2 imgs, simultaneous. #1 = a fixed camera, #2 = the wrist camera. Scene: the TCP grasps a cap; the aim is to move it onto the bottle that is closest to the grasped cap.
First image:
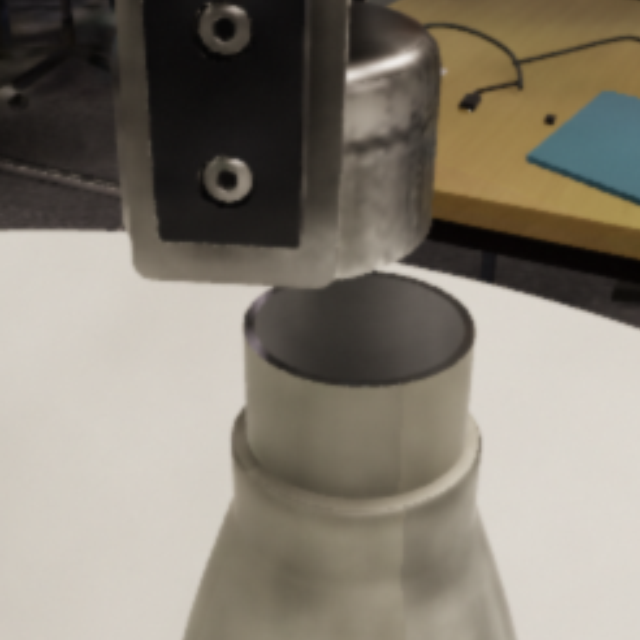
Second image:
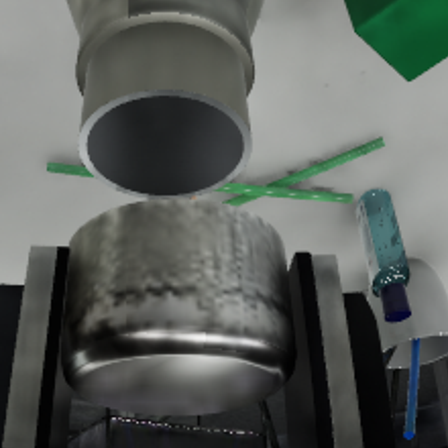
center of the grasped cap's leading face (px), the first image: (279, 223)
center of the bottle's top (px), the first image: (359, 322)
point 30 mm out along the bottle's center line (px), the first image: (366, 114)
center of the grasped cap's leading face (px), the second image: (176, 253)
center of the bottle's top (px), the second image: (165, 150)
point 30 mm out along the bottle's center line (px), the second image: (165, 298)
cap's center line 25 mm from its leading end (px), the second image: (176, 381)
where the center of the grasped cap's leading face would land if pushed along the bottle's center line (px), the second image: (175, 185)
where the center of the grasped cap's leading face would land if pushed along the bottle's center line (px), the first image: (280, 326)
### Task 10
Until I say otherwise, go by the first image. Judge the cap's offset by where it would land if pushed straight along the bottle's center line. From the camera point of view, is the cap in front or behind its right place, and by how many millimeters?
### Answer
In front, 1.3 mm
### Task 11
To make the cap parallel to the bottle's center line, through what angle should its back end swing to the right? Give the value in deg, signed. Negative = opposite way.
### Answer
0
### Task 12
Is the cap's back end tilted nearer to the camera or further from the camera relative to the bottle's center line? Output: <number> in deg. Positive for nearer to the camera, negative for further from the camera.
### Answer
0
